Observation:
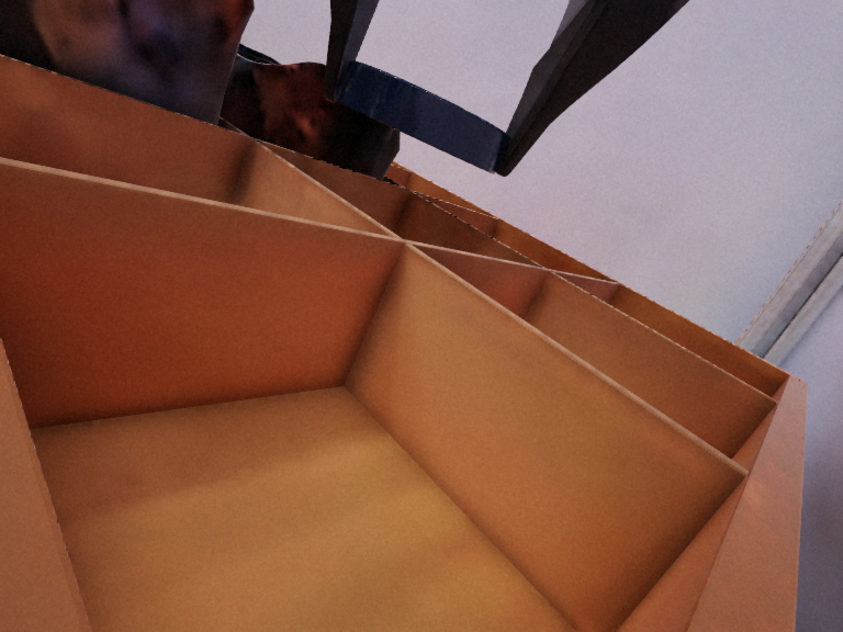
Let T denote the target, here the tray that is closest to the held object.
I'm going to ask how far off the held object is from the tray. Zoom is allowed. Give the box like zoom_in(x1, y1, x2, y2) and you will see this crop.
zoom_in(60, 0, 580, 520)
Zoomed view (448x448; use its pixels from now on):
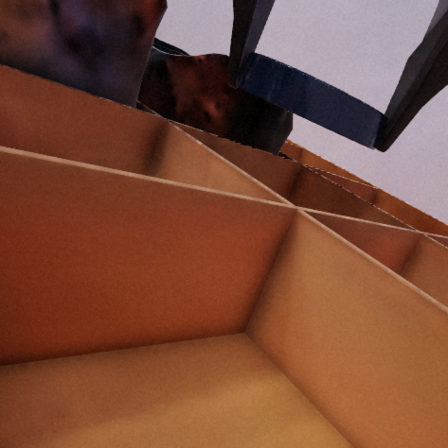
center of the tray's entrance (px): (300, 178)
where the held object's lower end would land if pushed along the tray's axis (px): (287, 168)
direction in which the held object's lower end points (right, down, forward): [-0.40, 0.86, 0.33]

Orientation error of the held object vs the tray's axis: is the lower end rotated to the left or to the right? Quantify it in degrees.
0°
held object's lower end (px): (307, 119)

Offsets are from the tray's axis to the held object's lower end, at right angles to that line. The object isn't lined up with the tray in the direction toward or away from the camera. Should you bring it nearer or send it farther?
Nearer
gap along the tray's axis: 22.7 mm
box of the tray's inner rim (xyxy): [169, 120, 419, 230]

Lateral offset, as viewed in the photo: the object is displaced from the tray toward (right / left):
Left

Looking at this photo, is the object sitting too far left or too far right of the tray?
It's sitting too far left.
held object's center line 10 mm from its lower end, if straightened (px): (317, 96)
